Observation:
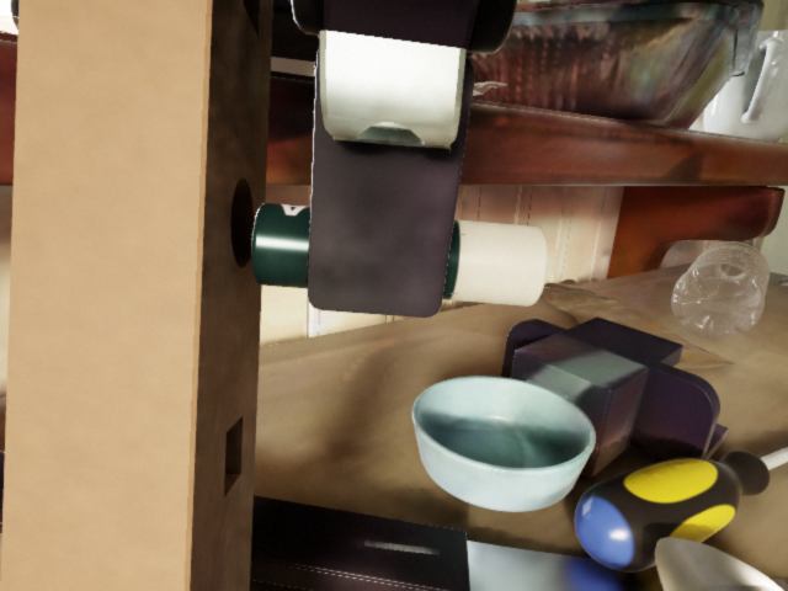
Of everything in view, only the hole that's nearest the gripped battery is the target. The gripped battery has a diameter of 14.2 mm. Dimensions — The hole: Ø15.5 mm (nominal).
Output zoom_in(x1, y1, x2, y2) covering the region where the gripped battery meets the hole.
zoom_in(150, 0, 560, 410)
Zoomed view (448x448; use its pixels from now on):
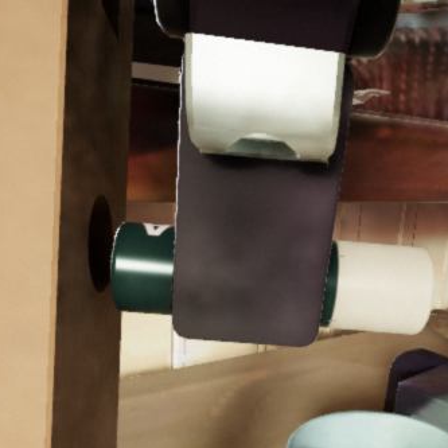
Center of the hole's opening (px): x=101, y=244
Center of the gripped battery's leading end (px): x=116, y=266
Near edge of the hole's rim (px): x=88, y=242
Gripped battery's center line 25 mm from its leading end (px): x=273, y=279
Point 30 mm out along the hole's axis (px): x=288, y=254
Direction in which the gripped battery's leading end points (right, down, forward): [-0.99, -0.08, -0.06]
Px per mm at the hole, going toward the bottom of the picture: 6.3
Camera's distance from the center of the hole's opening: 9.2 cm

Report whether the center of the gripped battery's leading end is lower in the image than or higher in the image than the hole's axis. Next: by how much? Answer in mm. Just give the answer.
Lower, 3 mm

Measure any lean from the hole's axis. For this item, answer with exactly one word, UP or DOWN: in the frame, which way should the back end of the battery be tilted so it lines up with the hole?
UP

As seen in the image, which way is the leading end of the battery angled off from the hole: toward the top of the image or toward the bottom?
top

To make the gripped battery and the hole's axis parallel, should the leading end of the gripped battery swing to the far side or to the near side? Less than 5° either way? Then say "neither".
neither

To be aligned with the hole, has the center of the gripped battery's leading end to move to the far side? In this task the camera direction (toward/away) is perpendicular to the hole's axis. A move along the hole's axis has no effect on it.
Yes
